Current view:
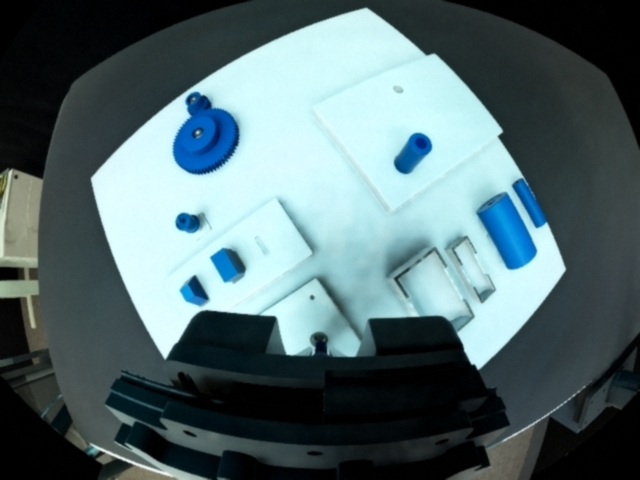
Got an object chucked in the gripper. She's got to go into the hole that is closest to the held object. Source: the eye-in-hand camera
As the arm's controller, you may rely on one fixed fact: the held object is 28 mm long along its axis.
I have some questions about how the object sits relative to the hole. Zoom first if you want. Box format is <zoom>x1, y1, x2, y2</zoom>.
<zoom>270, 290, 370, 390</zoom>
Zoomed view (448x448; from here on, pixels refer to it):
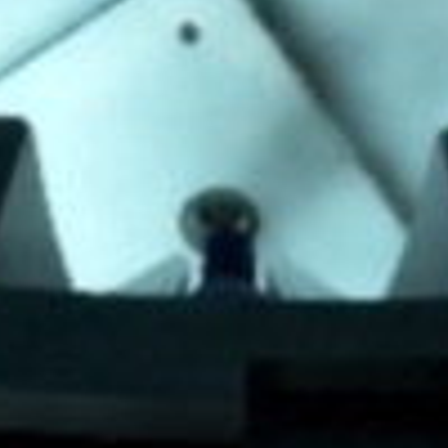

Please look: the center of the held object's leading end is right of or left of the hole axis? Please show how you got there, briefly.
Leading end at (228, 249), hole at (219, 223)
Gap along the axis ≈ 1.8 mm
Pushed straight in, it lands at (229, 245)
Its miss has a component of 10.6 px right
Scale that way ≈ 6.17 px/mm
Offset = 10.6 / 6.17 = 1.7 mm
So: right

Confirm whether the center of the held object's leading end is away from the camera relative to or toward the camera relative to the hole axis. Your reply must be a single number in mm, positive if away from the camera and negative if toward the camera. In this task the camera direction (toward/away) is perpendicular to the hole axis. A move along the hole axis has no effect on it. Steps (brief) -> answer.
Leading end at (228, 249), hole at (219, 223)
Gap along the axis ≈ 1.8 mm
Pushed straight in, it lands at (229, 245)
Its miss has a component of 21.4 px away from the camera
Scale that way ≈ 5.7 px/mm
Offset = 21.4 / 5.7 = 3.8 mm
So: +3.8

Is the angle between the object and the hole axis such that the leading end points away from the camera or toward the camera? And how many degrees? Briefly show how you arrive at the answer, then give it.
If it were straight, the object would be seen about 19° from end-on
It's seen about 28° from end-on
Its tail end leans 28 - 19 = 9° away from the camera, so its leading end points toward the camera
So: toward, 9 degrees
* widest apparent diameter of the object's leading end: 52 px
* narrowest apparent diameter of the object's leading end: 44 px
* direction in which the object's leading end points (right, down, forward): [0.02, -0.06, 1.00]
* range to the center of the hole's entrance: 18.8 cm
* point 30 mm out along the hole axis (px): (215, 288)
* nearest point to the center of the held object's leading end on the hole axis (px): (218, 227)
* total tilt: 9 degrees
